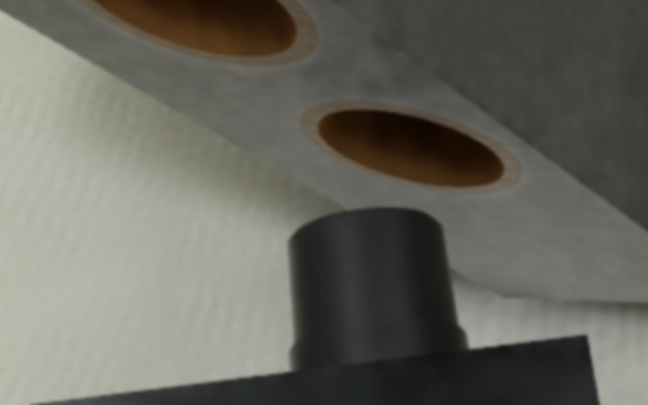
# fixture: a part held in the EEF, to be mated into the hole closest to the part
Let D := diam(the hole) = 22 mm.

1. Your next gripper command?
Swing the part's tail end 20 deg to the left and 2 deg away from the viewer, pivoting on its leading end. Shift the part 2.9 mm to the right and 4.0 mm away from the viewer. Then guide it straight in.
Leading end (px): (363, 230)
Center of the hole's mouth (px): (410, 150)
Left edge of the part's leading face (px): (284, 237)
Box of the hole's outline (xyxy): [317, 109, 503, 187]
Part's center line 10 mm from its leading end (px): (374, 318)
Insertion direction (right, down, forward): [0.24, -0.94, 0.24]
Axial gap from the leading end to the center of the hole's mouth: 11.7 mm
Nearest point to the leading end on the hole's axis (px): (386, 245)
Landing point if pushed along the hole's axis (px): (388, 132)
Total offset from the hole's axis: 4.9 mm
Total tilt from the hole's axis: 20 deg
